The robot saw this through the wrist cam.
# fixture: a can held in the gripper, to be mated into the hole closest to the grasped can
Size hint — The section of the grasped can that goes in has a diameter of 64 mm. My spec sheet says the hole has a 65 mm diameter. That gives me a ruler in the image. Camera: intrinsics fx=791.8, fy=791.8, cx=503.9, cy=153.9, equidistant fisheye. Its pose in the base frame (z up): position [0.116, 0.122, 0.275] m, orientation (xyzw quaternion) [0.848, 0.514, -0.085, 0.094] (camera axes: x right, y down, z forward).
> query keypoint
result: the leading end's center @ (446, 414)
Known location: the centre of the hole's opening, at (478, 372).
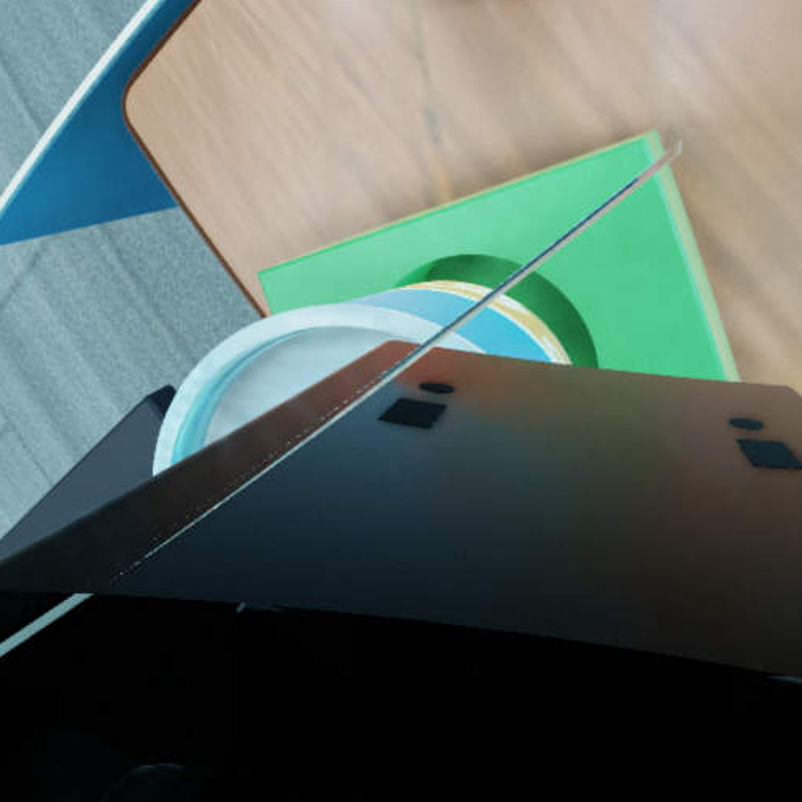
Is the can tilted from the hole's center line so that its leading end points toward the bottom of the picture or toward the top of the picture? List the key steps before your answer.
Leading end at (446, 414)
10 mm back along its center line: (438, 424)
If it were straight, that would be at (433, 430)
The difference has a component of 7.1 px toward the top of the picture
At about 4.0 px/mm, that's 7.1 / 4.0 = 1.8 mm
Its tail end leans asin(1.8 / 10) = 10° that way, so its leading end points toward the bottom of the picture
Final answer: Down
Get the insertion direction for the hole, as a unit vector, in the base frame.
[0.00, 0.00, -1.00]
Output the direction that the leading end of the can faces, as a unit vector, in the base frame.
[0.09, -0.20, -0.98]
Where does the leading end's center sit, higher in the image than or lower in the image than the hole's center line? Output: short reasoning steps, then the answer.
Leading end at (446, 414), hole at (478, 372)
Gap along the axis ≈ 27.9 mm
Pushed straight in, it lands at (478, 375)
Its miss has a component of 3.5 px toward the bottom of the picture
Scale that way ≈ 3.46 px/mm
Offset = 3.5 / 3.46 = 1.0 mm
Final answer: Lower
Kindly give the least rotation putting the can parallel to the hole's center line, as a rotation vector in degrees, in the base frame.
[12, 5, 0]
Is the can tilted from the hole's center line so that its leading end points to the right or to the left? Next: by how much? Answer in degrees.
8° left
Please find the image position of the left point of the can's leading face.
(318, 401)
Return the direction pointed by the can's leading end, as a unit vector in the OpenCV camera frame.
[0.10, 0.10, 0.99]
